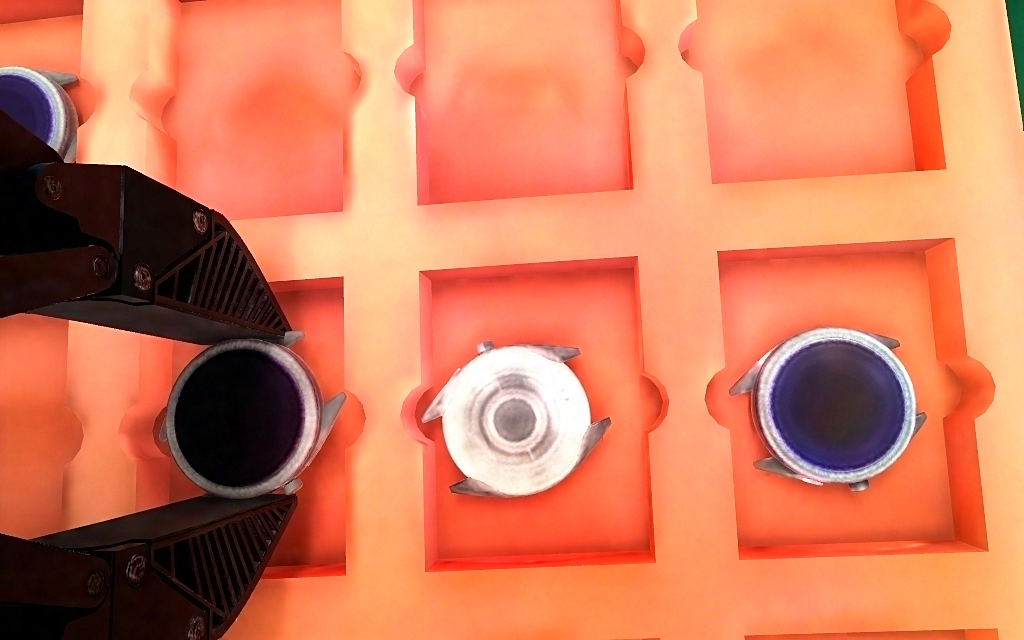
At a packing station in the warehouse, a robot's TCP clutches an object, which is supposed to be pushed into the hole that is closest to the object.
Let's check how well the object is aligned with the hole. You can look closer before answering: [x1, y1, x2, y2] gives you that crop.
[0, 50, 590, 640]
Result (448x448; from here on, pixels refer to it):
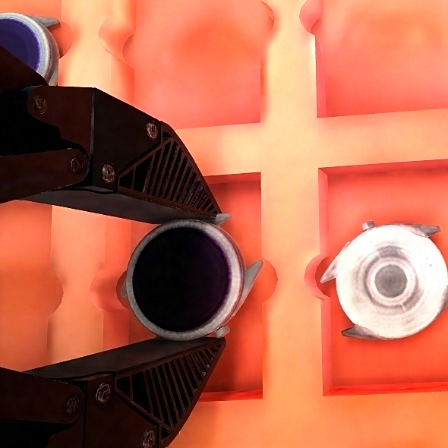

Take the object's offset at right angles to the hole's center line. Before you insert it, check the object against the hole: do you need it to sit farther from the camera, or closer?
Farther

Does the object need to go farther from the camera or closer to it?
Farther from the camera, by 5.4 mm.

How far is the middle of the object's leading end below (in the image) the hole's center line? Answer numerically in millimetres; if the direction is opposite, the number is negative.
-2.9

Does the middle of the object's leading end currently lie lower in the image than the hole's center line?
No

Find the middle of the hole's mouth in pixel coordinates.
(182, 287)

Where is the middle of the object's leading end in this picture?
(194, 278)

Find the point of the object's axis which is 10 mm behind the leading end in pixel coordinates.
(181, 278)

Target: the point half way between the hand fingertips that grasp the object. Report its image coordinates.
(190, 278)

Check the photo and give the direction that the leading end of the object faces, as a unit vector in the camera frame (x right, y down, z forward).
[0.09, 0.13, 0.99]

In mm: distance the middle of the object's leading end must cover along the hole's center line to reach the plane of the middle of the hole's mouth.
1.6 mm

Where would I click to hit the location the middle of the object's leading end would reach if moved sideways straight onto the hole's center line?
(180, 287)

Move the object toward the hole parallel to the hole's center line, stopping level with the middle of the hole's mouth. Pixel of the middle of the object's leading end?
(196, 278)

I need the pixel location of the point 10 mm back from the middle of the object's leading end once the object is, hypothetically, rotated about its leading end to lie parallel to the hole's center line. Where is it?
(181, 279)
